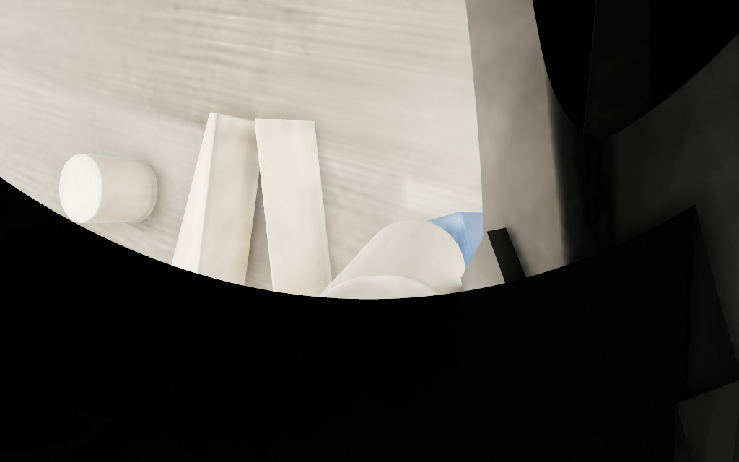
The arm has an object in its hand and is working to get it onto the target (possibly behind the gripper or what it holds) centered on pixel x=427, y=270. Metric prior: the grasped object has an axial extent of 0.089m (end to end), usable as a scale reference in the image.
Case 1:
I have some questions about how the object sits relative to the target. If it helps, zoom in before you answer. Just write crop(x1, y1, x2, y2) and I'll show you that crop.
crop(240, 110, 530, 400)
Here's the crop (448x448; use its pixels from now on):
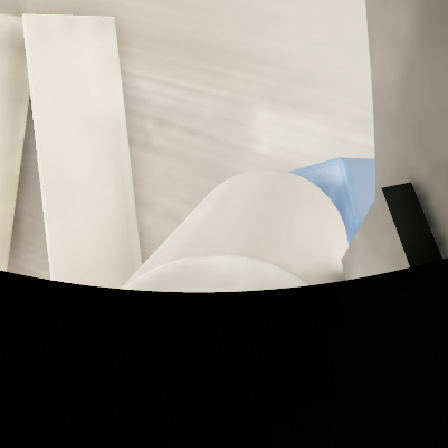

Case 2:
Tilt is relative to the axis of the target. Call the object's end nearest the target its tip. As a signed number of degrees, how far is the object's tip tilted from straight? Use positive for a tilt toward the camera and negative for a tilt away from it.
-23°

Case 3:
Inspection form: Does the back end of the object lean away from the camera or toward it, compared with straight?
The back end leans 23° toward the camera.

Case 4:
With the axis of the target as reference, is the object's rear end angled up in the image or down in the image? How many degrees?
9 deg down

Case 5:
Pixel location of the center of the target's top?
(290, 247)

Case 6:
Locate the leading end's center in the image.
(267, 248)

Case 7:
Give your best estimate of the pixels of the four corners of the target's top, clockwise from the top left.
(209, 192), (342, 155), (378, 308), (240, 334)

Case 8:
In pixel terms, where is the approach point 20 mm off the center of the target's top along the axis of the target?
(240, 254)

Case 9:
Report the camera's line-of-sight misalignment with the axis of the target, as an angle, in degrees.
26

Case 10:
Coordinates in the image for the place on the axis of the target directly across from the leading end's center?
(266, 250)

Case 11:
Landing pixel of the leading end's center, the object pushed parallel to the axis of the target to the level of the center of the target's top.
(290, 245)
